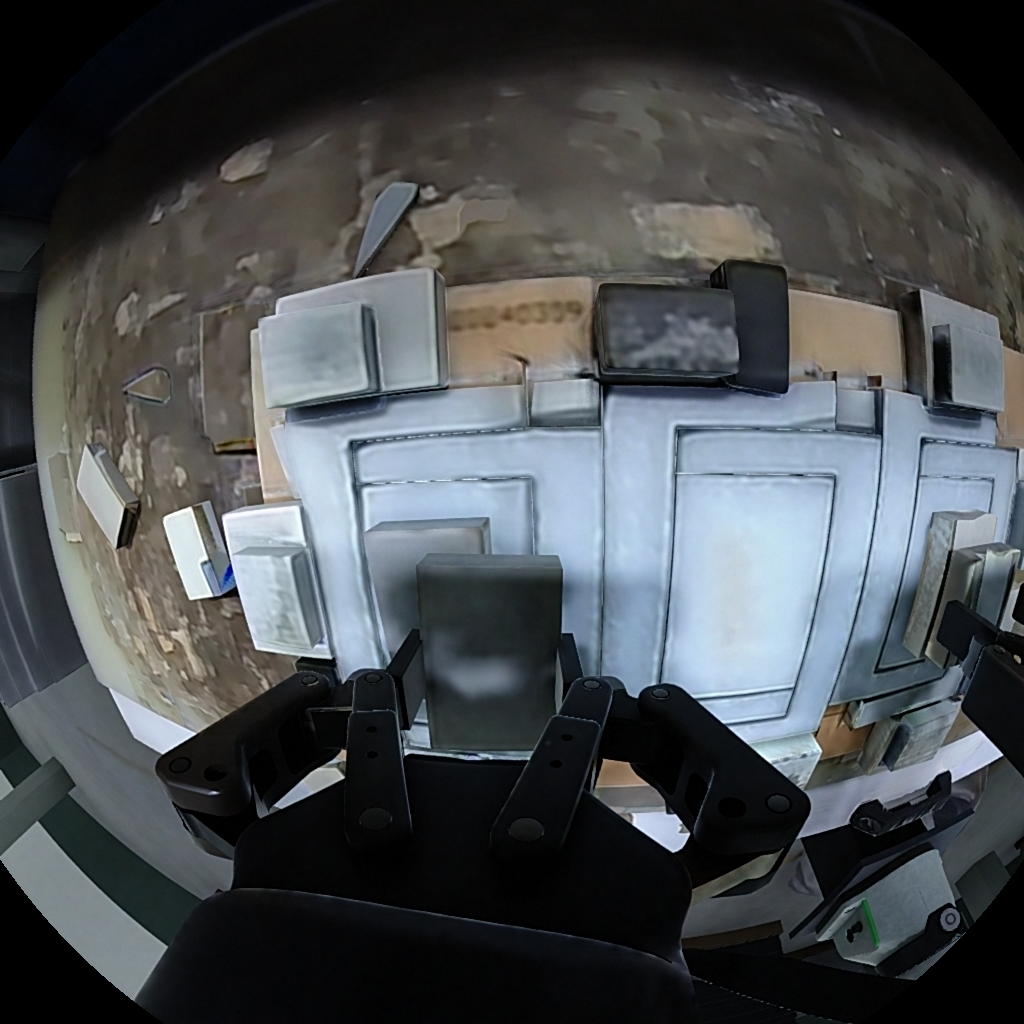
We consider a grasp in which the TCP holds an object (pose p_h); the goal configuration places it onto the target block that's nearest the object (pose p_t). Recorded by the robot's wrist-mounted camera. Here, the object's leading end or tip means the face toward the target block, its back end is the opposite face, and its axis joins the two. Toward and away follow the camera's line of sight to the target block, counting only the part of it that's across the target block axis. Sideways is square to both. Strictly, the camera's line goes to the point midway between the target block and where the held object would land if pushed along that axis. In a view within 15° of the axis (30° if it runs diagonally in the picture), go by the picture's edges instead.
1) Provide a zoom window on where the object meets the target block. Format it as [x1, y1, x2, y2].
[270, 380, 720, 830]
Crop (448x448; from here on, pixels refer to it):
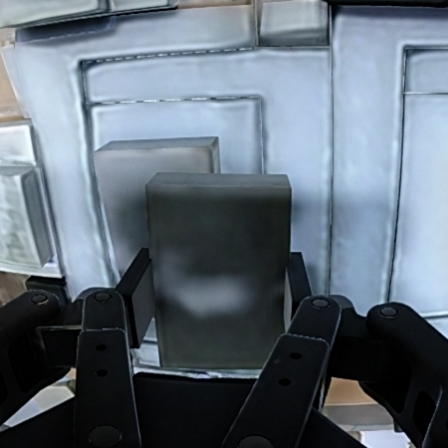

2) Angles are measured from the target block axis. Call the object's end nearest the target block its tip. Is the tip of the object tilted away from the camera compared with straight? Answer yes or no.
yes

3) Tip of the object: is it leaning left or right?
Left.

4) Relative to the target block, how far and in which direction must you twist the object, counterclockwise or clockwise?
Twist it 3° counterclockwise.

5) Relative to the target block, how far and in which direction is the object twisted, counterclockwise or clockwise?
It's twisted 3° clockwise.

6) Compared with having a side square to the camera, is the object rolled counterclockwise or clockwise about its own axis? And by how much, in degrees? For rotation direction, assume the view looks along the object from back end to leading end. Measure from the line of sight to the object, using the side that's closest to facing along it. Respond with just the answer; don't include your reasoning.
counterclockwise, 9°

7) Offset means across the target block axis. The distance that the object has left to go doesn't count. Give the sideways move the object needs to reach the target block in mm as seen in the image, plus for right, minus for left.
-28.1 mm

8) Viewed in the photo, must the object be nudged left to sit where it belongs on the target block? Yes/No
Yes
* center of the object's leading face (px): (222, 267)
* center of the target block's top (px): (160, 239)
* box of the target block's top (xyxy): [92, 146, 226, 318]
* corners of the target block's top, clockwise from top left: (92, 148), (211, 146), (226, 318), (122, 310)
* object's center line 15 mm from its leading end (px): (220, 285)
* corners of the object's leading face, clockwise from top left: (155, 171), (289, 172), (282, 345), (167, 342)
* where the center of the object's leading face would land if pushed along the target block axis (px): (227, 253)
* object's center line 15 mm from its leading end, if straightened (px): (216, 288)
